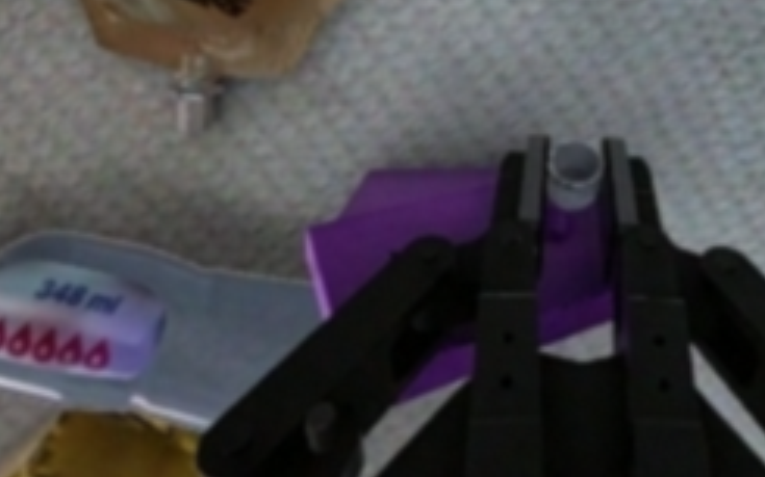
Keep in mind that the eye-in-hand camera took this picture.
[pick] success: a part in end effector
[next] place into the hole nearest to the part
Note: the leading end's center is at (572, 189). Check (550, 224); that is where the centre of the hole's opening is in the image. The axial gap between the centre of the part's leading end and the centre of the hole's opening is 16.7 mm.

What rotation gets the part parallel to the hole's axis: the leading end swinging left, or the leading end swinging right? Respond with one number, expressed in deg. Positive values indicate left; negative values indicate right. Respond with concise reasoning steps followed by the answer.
Leading end at (572, 189)
10 mm back along its center line: (574, 172)
If it were straight, that would be at (576, 162)
The difference has a component of 0.7 px left
At about 3.39 px/mm, that's 0.7 / 3.39 = 0.2 mm
Its back end leans asin(0.2 / 10) = 1° that way, so its leading end points right
=> +1
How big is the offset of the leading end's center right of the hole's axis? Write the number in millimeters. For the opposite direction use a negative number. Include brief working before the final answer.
Leading end at (572, 189), hole at (550, 224)
Gap along the axis ≈ 16.7 mm
Pushed straight in, it lands at (565, 231)
Its miss has a component of 15.6 px right
Scale that way ≈ 3.15 px/mm
Offset = 15.6 / 3.15 = 5.0 mm
=> +5.0
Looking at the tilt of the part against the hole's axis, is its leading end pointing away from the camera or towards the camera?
away
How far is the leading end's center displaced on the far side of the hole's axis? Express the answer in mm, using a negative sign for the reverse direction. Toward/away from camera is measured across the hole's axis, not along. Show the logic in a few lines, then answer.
Leading end at (572, 189), hole at (550, 224)
Gap along the axis ≈ 16.7 mm
Pushed straight in, it lands at (565, 231)
Its miss has a component of 5.0 px towards the camera
Scale that way ≈ 2.14 px/mm
Offset = 5.0 / 2.14 = 2.3 mm
=> -2.3
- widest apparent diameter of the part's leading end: 50 px
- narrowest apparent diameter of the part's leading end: 44 px
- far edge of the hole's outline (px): (553, 207)
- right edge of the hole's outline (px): (576, 228)
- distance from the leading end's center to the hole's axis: 5.5 mm
